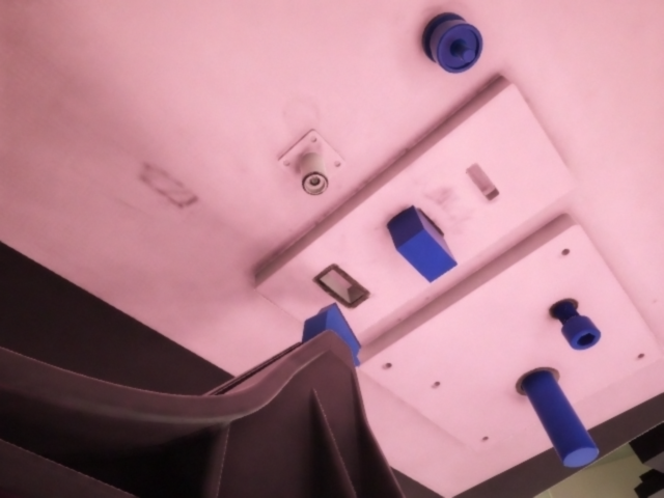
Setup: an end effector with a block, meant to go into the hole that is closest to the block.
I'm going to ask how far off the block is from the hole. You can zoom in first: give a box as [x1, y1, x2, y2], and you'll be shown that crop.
[270, 260, 400, 390]
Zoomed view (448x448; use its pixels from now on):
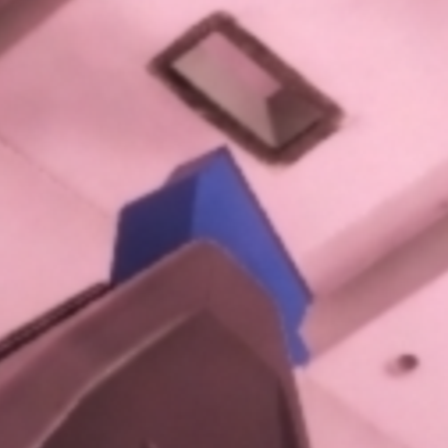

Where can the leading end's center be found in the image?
(244, 232)

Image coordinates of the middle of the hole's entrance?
(247, 94)

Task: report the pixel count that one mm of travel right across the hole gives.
8.7

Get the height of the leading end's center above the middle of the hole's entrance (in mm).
23.2

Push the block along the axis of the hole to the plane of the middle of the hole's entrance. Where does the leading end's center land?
(220, 86)

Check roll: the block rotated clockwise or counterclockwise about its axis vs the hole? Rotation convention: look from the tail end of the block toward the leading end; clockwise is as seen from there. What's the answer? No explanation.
clockwise

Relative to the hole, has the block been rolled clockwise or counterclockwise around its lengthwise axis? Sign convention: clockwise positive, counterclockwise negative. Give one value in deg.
9

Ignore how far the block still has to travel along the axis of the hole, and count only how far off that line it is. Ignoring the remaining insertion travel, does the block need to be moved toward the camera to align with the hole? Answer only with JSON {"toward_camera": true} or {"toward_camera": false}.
{"toward_camera": false}

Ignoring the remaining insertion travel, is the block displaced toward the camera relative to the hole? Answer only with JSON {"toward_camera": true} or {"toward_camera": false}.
{"toward_camera": true}

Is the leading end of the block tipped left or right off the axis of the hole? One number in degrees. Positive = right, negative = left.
18

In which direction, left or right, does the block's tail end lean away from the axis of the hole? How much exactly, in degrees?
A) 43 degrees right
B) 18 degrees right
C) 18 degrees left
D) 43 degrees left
C

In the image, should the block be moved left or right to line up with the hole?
Right

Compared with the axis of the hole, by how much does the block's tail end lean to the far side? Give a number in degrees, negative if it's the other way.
-22
